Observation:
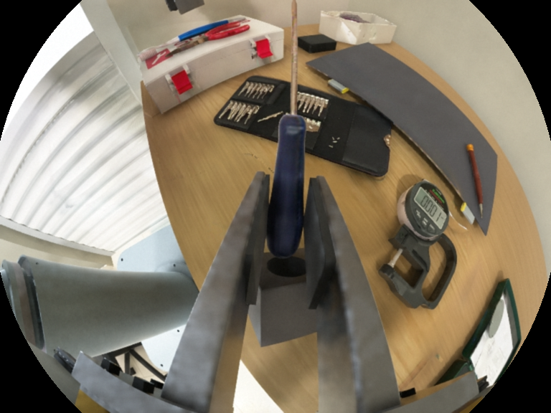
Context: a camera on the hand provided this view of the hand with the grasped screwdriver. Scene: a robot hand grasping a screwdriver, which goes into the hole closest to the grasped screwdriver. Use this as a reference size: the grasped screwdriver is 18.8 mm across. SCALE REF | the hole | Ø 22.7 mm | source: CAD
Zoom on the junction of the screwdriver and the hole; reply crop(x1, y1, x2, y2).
crop(180, 140, 360, 320)
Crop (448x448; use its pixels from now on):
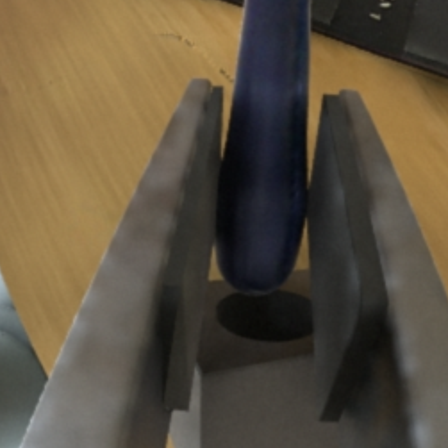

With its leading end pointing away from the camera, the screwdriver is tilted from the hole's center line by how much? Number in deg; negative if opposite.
4

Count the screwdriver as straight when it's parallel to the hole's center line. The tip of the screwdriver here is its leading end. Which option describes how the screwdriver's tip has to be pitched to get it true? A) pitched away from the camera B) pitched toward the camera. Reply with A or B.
B

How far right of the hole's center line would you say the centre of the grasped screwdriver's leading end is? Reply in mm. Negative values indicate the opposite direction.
-3.7

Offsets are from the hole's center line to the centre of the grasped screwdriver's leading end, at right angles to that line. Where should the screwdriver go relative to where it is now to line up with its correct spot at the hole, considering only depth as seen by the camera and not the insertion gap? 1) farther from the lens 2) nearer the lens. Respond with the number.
2

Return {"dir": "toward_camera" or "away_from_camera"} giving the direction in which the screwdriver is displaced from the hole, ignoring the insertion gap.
{"dir": "away_from_camera"}

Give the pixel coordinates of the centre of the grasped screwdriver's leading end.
(253, 285)

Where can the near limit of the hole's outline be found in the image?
(268, 341)

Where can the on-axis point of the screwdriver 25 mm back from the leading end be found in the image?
(261, 176)

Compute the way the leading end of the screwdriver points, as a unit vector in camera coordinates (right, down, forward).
[-0.05, 0.96, 0.28]

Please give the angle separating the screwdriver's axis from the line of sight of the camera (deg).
60°

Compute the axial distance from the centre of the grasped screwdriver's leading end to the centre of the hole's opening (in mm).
2.9 mm

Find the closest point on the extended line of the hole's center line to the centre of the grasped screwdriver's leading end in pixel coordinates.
(270, 300)

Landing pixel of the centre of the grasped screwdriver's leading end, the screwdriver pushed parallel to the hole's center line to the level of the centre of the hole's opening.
(252, 297)

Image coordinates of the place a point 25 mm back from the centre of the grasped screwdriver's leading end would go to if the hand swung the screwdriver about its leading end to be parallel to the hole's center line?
(259, 173)
